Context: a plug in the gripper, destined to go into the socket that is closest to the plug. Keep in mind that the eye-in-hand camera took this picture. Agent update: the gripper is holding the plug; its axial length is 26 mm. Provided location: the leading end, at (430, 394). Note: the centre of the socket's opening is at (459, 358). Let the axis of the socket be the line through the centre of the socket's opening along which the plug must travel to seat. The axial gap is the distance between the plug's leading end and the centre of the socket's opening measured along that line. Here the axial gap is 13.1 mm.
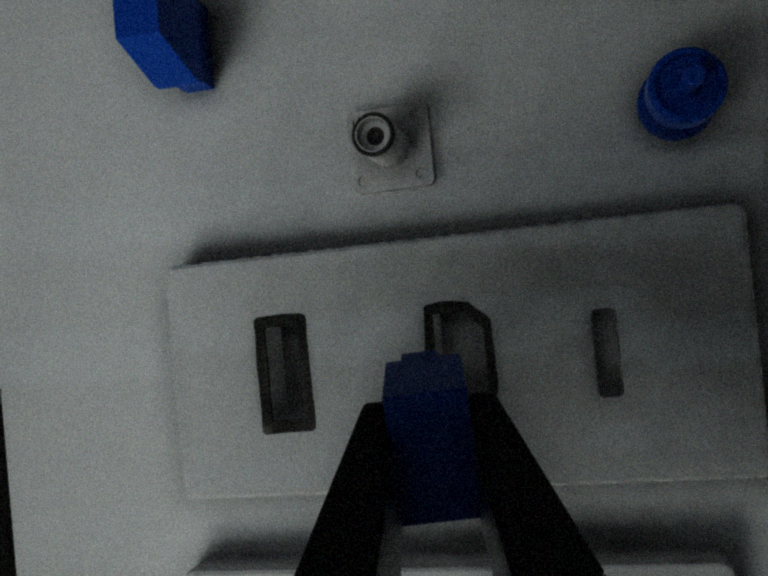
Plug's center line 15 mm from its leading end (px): (431, 428)
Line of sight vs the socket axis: 9°
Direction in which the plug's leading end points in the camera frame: [0.04, -0.23, 0.97]
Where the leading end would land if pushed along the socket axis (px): (440, 385)
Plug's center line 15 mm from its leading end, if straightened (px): (414, 407)
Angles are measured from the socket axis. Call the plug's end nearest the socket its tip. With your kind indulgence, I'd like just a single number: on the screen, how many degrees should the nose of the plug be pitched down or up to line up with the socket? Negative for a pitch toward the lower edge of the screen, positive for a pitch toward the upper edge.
-13°
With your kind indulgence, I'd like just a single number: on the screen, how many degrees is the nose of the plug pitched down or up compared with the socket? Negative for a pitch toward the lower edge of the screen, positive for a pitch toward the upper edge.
+13°
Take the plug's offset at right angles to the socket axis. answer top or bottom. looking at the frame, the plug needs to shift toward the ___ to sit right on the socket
top
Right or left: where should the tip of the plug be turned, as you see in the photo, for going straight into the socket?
right
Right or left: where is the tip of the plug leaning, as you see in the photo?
left
